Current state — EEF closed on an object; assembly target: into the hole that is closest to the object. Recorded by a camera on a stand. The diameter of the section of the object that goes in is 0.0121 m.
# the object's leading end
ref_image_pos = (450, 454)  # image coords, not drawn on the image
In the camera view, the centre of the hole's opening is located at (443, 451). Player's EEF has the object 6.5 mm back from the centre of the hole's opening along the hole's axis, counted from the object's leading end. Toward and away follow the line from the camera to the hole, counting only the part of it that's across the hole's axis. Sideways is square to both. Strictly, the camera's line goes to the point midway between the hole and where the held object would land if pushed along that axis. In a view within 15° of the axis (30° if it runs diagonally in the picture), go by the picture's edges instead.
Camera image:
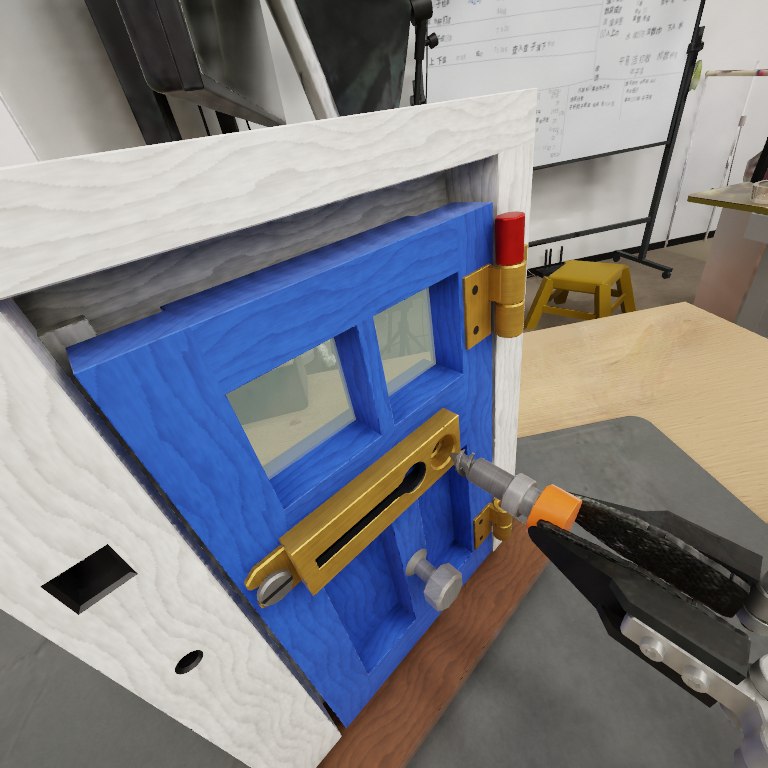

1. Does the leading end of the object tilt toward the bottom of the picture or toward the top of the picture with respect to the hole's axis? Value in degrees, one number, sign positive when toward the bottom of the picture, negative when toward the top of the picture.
-1
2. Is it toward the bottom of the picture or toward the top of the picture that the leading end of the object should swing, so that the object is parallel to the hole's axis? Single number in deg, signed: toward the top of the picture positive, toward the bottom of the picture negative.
-1
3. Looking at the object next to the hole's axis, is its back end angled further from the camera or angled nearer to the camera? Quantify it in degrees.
4 degrees further
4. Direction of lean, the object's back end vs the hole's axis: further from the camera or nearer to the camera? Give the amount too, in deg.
4 degrees further
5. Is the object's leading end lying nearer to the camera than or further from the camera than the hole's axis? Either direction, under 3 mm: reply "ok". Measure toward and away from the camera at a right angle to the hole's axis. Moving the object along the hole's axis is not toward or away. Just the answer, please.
Nearer
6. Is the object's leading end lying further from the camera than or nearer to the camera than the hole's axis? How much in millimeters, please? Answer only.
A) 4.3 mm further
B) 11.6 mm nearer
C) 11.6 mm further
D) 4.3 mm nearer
D
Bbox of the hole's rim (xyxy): [431, 434, 454, 467]
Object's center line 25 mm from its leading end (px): (497, 482)
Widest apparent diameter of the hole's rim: 36 px
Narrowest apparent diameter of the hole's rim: 18 px
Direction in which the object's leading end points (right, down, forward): [-0.70, -0.36, 0.62]
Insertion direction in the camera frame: [-0.67, -0.32, 0.67]
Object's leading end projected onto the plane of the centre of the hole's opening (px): (440, 448)
